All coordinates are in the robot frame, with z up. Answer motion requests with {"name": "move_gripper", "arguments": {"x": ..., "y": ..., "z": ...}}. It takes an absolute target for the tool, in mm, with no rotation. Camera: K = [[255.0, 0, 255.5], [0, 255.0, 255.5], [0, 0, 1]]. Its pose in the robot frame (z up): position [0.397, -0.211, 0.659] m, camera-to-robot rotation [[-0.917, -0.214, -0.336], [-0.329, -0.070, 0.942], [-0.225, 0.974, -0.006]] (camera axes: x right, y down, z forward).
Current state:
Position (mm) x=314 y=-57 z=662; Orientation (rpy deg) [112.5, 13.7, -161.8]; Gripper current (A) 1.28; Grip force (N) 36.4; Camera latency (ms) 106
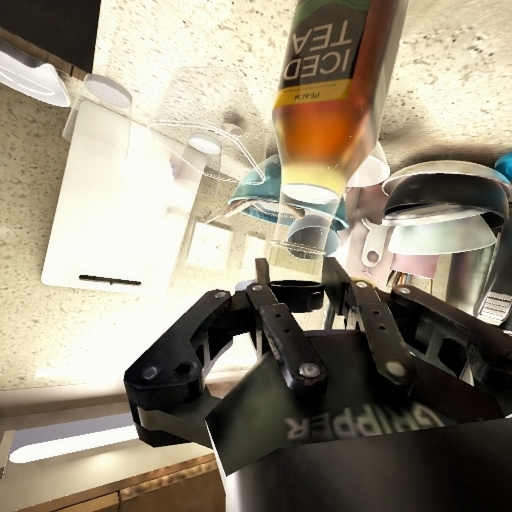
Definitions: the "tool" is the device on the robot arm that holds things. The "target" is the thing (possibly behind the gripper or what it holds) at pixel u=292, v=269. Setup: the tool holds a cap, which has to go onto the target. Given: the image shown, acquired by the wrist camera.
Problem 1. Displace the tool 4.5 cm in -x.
{"name": "move_gripper", "arguments": {"x": 269, "y": -57, "z": 662}}
